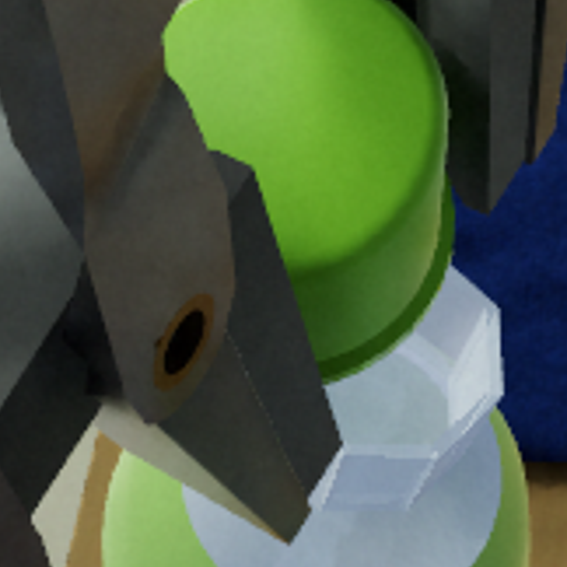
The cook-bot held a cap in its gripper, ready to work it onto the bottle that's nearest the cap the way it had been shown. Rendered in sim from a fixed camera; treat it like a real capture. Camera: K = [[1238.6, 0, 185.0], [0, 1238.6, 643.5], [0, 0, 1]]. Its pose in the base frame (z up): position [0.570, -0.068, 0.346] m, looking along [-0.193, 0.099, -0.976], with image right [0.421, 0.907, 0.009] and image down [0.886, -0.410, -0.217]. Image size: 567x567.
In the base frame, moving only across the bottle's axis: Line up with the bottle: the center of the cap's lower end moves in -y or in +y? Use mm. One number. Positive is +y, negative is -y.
7.0
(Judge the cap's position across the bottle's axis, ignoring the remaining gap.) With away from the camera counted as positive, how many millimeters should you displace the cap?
-4.5 mm
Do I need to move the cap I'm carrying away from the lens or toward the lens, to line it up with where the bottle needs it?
I need to move it toward the lens.
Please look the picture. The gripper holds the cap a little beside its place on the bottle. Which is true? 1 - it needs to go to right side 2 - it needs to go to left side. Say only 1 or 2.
1
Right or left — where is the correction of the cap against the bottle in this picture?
Right
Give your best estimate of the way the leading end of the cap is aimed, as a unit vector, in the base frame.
[-0.01, 0.19, -0.98]
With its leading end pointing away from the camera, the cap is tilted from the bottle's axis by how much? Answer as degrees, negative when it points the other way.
7
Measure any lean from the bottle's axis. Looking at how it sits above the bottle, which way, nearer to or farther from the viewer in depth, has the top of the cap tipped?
Toward the viewer
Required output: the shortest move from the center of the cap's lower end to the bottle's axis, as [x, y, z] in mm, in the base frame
[11.8, 7.0, 0.0]
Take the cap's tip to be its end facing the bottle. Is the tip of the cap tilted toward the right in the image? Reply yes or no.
yes
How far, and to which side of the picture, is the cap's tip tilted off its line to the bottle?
8° to the right
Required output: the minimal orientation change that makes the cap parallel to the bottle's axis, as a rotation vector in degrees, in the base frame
[-11, -1, 0]
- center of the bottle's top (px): (387, 348)
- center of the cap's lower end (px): (291, 236)
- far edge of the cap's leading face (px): (328, 89)
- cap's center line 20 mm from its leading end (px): (274, 134)
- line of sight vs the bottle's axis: 28 degrees
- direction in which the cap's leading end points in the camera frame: [0.16, 0.13, 0.98]
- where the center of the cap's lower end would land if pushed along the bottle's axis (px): (283, 284)
